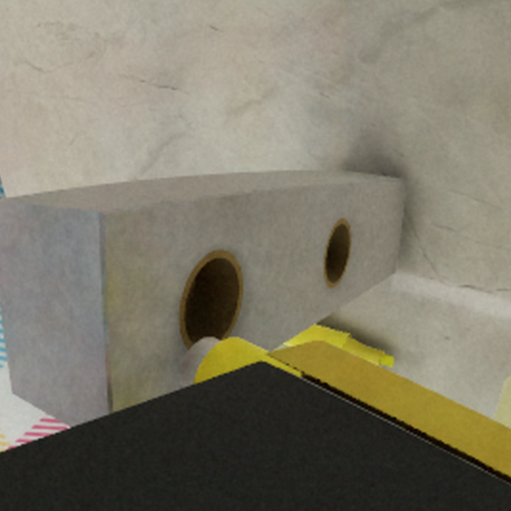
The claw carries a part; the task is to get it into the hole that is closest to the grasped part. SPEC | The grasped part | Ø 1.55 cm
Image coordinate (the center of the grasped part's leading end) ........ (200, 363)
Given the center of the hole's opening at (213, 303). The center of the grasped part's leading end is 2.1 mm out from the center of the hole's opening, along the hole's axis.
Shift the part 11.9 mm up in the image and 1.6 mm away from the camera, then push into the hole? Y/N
No. Tilt the part's rear end 7° up in the image and 5° away from the camera, pivoting on its leading end. Then make that move, and slide it straight in.
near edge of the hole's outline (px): (188, 293)
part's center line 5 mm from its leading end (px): (219, 374)
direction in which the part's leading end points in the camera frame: [-0.70, -0.39, 0.60]
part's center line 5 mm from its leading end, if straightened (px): (221, 371)
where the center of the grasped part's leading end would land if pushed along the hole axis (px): (191, 360)
